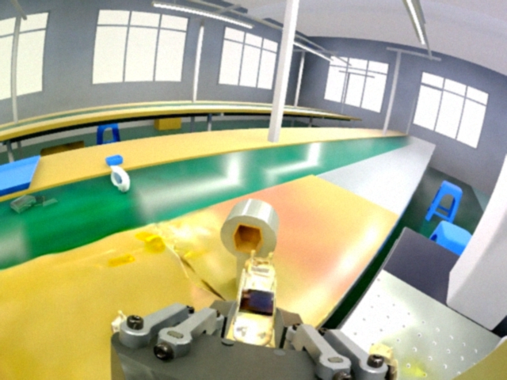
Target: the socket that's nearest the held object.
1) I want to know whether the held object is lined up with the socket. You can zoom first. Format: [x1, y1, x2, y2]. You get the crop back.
[180, 180, 380, 380]
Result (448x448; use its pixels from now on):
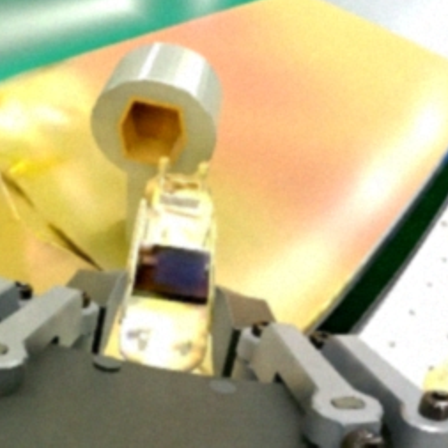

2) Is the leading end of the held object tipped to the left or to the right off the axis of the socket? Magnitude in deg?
6 deg left

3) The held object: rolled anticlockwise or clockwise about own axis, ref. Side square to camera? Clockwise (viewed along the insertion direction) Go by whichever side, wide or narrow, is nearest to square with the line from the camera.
clockwise

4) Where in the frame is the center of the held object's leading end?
(180, 175)

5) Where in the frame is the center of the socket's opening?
(151, 134)

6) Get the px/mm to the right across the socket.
2.1

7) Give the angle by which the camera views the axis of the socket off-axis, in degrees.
39

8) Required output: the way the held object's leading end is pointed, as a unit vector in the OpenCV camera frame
[0.09, -0.44, 0.89]

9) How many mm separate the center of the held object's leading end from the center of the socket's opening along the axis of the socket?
22.5 mm

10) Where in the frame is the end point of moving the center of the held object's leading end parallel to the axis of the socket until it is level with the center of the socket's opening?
(188, 144)
